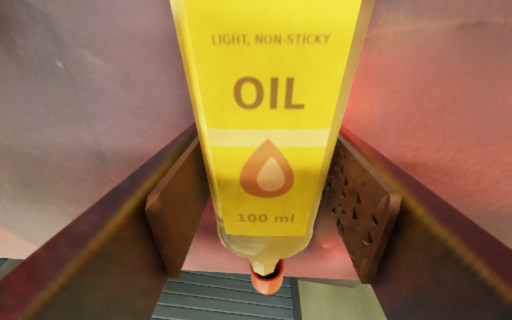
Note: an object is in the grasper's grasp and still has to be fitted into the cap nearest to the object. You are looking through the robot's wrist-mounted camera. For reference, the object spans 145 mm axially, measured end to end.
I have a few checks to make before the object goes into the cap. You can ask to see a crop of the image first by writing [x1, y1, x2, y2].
[210, 190, 320, 300]
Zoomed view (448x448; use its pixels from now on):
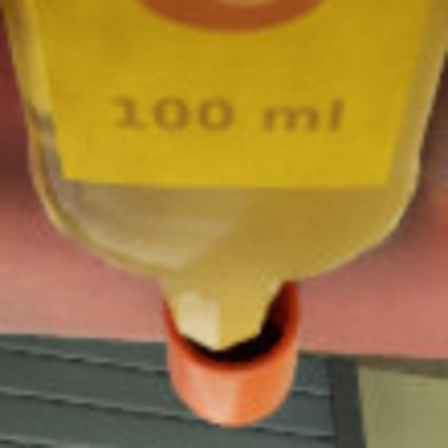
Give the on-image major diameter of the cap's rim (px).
119 px
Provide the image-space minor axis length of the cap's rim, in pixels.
114 px
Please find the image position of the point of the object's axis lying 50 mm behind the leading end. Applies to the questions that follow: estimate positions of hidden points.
[223, 78]
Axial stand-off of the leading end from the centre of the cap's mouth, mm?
2.7 mm
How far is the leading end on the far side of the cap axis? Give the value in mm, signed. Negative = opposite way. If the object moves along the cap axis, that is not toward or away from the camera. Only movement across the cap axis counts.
+0.1
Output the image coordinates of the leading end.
[218, 293]
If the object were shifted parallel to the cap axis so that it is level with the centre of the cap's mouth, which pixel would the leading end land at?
[218, 302]
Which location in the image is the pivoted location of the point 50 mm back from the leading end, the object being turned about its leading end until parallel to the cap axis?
[216, 76]
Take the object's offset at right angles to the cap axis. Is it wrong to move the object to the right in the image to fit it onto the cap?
No
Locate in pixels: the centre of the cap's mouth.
[231, 302]
